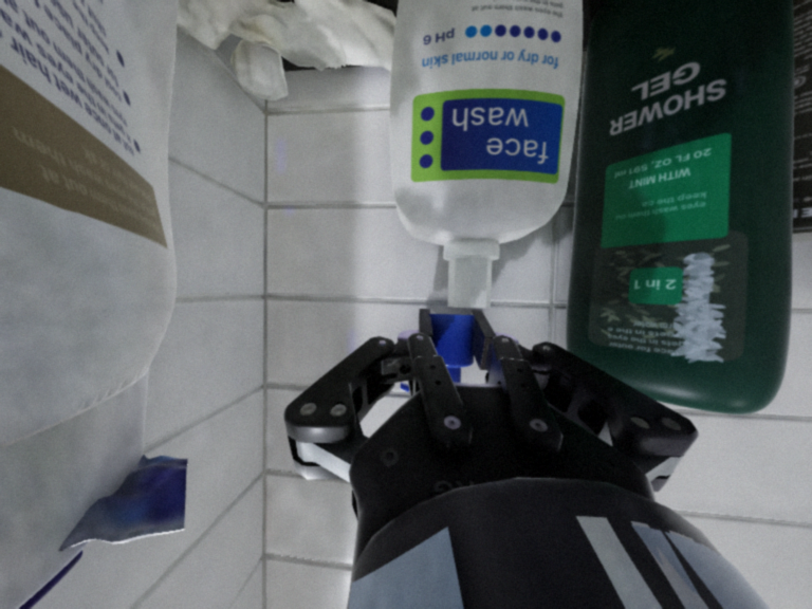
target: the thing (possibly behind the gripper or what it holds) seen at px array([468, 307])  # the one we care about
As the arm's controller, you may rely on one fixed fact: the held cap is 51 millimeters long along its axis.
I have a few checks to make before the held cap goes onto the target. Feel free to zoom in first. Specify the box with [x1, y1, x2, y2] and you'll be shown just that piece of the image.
[390, 290, 520, 420]
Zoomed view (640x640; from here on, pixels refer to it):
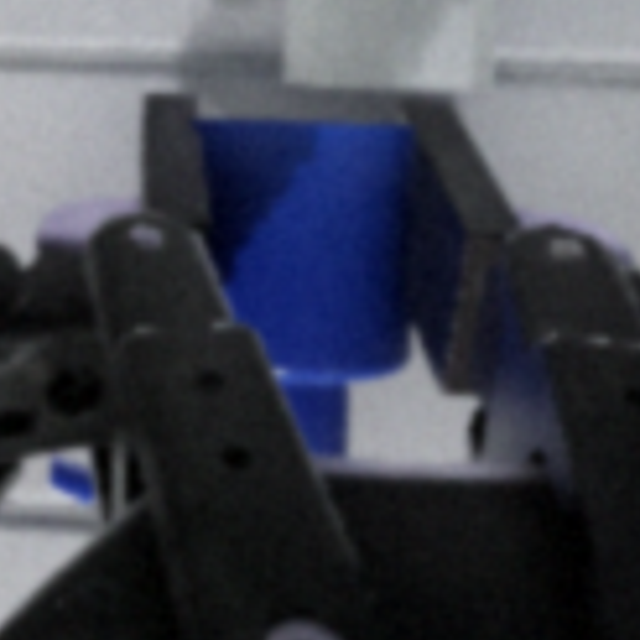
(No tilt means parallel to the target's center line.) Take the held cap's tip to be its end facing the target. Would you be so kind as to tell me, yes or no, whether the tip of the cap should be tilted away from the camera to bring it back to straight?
No
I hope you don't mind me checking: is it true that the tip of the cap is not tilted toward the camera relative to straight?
Yes
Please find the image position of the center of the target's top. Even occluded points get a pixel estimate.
[386, 85]
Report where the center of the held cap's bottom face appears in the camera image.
[299, 121]
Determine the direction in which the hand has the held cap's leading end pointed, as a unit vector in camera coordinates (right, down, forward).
[0.03, -1.00, 0.04]
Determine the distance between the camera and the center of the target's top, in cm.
16.2 cm
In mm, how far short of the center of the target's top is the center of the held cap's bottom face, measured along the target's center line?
5 mm
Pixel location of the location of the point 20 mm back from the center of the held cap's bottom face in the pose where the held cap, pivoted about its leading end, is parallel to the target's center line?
[294, 273]
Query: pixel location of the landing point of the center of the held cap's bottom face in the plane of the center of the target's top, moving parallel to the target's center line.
[300, 80]
